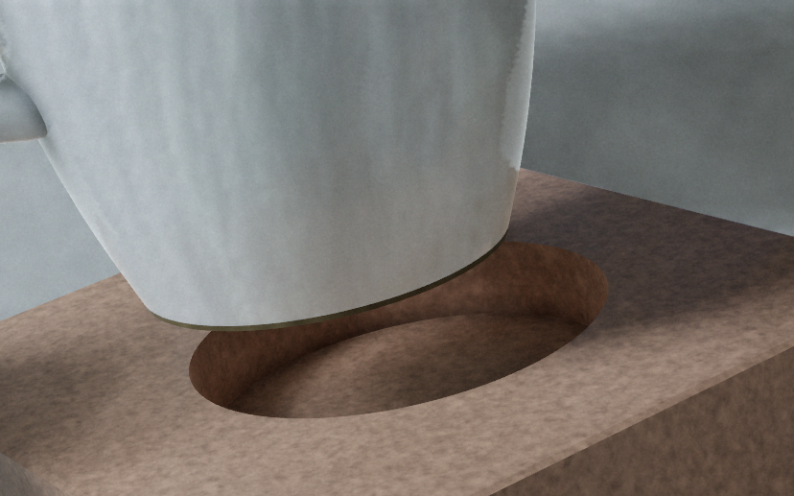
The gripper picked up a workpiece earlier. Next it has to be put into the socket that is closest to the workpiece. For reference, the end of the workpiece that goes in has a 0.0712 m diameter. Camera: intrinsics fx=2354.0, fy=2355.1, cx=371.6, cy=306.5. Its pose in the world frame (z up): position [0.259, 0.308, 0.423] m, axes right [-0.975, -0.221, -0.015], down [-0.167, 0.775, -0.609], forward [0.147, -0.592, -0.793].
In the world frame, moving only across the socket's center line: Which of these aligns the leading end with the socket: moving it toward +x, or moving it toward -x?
-x
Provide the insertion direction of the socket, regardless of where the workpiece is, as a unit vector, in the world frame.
[-0.31, 0.46, -0.84]
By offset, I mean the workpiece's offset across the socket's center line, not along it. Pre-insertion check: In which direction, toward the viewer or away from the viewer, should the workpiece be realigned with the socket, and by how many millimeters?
Away from the viewer, 3.5 mm
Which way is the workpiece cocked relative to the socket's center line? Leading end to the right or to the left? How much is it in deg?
0 deg
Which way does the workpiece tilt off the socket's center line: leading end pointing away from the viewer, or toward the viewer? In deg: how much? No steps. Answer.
Toward, 1 deg
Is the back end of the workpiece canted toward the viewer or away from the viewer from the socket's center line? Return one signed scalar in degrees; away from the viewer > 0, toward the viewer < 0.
1
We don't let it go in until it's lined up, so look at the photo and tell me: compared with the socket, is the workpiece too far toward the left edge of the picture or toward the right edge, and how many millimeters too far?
Toward the left edge, 9.0 mm
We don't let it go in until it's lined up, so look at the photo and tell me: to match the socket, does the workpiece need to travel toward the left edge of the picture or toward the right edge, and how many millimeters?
Toward the right edge, 9.0 mm
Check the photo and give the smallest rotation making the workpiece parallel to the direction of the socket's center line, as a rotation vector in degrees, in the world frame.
[-1, 0, 0]
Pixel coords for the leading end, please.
[326, 260]
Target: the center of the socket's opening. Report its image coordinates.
[397, 323]
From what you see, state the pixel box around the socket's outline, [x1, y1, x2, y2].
[188, 241, 607, 418]
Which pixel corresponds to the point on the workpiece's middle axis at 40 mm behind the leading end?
[272, 26]
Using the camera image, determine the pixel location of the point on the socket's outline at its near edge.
[418, 404]
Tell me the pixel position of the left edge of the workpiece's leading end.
[143, 302]
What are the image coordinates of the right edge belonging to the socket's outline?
[605, 275]
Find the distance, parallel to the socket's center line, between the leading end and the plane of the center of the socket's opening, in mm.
14.9 mm
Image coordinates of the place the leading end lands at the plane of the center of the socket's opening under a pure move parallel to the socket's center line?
[346, 342]
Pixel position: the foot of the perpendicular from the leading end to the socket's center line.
[378, 241]
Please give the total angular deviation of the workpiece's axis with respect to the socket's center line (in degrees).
1 deg
